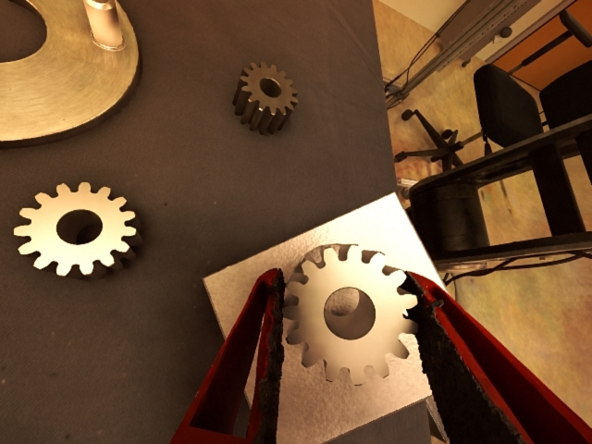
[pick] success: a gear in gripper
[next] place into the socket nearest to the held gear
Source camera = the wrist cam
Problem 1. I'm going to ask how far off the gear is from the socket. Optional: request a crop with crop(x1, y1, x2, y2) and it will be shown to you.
crop(270, 190, 430, 350)
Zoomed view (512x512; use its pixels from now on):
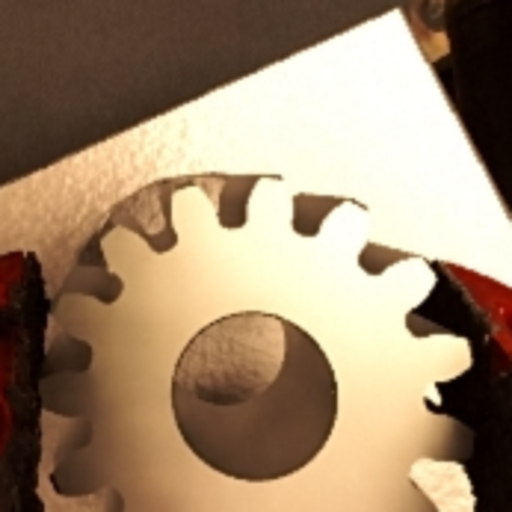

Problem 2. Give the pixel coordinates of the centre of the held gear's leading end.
[223, 342]

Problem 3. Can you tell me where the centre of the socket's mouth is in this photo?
[208, 321]

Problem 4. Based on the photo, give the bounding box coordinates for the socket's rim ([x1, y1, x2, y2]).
[60, 173, 360, 479]

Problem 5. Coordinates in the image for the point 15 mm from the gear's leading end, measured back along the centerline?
[239, 370]

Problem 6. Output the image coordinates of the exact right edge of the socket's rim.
[361, 322]

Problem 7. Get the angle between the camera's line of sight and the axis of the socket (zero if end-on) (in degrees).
8 deg

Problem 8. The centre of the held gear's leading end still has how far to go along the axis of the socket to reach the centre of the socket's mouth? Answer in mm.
Unclear from nearly end-on: roughly 15 to 29 mm. A side view would settle it.

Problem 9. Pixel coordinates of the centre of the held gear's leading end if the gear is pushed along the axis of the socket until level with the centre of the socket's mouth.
[209, 321]

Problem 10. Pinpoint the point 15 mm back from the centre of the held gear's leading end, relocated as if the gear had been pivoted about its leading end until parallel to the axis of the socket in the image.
[236, 362]

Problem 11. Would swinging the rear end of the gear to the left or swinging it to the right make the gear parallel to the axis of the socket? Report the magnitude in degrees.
left, 1 deg

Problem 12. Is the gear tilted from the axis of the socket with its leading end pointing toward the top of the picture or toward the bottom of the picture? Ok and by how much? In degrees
up, 3 deg

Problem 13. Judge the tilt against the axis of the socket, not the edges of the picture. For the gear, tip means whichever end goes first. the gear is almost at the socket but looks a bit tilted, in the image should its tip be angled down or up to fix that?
its tip should be angled down.

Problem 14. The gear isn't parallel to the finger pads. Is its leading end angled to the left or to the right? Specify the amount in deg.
0 deg

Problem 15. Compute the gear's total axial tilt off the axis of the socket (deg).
4 deg
